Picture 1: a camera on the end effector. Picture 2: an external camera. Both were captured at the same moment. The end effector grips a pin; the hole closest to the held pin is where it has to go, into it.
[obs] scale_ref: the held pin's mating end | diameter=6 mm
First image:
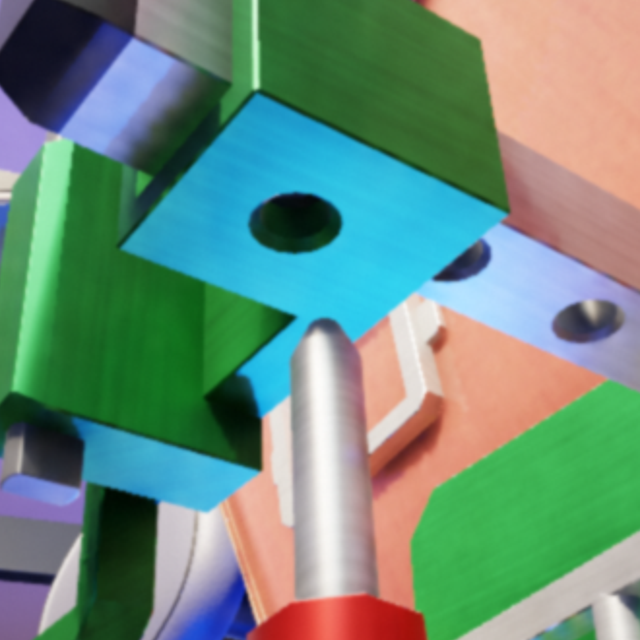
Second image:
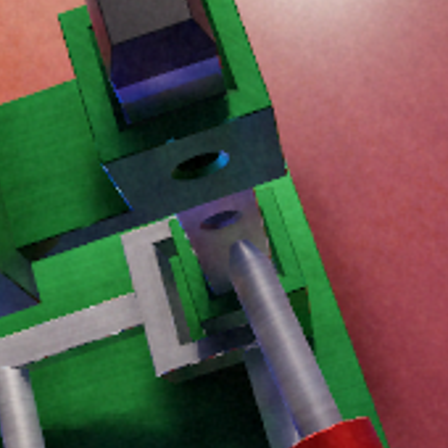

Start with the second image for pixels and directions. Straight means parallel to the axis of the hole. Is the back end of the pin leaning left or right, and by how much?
Right, 5°
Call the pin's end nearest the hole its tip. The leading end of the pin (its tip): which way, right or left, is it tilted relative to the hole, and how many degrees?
Left, 5°
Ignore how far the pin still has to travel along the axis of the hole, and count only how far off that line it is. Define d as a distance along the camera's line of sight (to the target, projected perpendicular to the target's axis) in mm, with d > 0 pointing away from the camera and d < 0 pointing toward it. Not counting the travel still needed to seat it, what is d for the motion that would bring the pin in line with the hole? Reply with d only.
-1.3
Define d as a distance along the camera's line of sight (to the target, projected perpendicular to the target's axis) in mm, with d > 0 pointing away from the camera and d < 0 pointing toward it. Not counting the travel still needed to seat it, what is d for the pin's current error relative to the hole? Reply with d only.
1.3
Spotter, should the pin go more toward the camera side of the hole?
Yes
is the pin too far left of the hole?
no
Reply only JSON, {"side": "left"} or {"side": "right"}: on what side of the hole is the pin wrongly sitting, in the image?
{"side": "right"}
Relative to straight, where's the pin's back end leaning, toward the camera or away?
It's leaning toward the camera.
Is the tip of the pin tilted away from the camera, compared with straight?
Yes
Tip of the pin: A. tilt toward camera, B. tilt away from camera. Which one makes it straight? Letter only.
A
